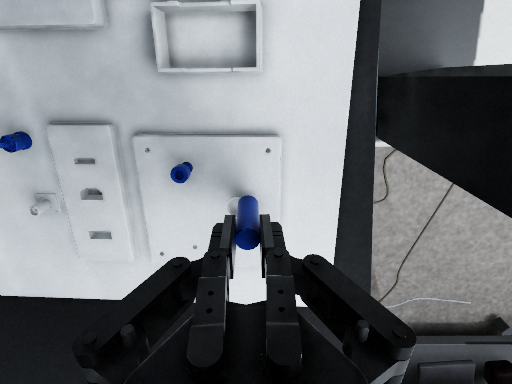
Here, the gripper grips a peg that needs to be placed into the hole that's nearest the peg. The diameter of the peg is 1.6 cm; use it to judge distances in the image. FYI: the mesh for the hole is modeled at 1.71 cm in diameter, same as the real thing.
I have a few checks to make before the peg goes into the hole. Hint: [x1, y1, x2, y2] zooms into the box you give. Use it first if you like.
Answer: [200, 160, 300, 260]
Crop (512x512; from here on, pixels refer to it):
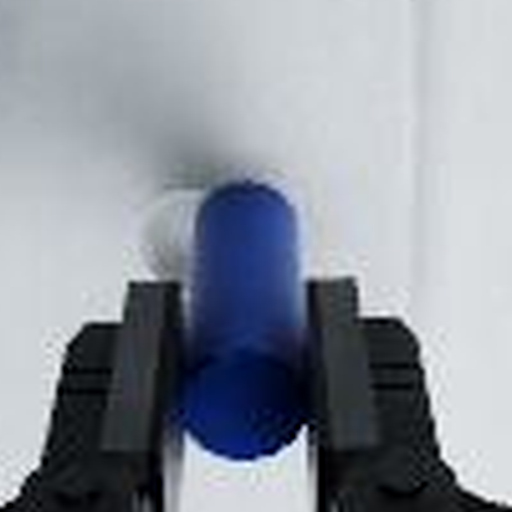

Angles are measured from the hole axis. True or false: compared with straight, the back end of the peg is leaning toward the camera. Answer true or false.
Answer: false

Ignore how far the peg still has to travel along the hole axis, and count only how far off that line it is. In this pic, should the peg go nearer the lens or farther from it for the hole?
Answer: Farther

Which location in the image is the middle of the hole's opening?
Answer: [192, 241]

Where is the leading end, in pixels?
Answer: [246, 227]

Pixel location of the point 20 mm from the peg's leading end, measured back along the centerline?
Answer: [245, 292]

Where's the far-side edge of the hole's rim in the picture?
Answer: [180, 290]

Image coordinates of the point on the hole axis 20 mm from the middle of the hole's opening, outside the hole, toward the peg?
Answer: [176, 299]

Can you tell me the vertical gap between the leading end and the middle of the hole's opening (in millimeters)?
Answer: 3

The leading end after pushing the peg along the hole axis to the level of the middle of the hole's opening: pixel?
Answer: [248, 219]
